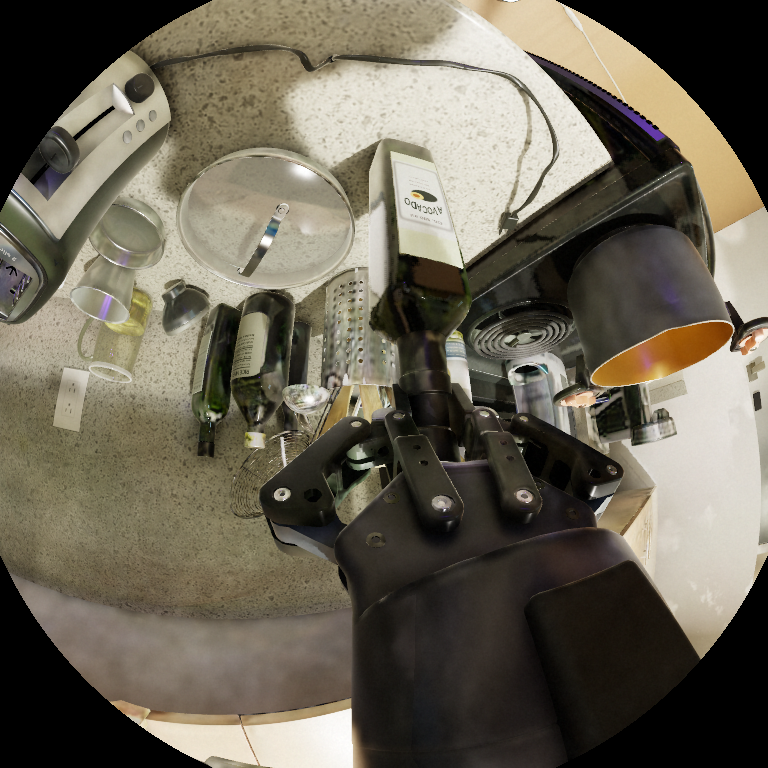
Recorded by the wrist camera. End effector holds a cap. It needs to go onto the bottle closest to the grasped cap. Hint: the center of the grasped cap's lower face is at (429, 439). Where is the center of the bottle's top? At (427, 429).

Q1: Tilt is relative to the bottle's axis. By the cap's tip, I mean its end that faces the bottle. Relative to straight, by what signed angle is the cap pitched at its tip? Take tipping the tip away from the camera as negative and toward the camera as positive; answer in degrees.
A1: -19°
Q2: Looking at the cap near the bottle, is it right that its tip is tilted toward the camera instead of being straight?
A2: No
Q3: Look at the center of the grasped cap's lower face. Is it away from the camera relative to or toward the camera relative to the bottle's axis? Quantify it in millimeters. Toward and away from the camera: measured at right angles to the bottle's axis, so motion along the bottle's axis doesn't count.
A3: Hard to tell from this view: somewhere between 10 mm toward and 6 mm away. I'd look again from closer, or from another side.
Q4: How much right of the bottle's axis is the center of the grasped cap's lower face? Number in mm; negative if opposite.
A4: 1
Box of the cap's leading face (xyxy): [402, 426, 456, 450]
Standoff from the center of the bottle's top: 6 mm
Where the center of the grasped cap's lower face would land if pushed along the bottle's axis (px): (429, 429)
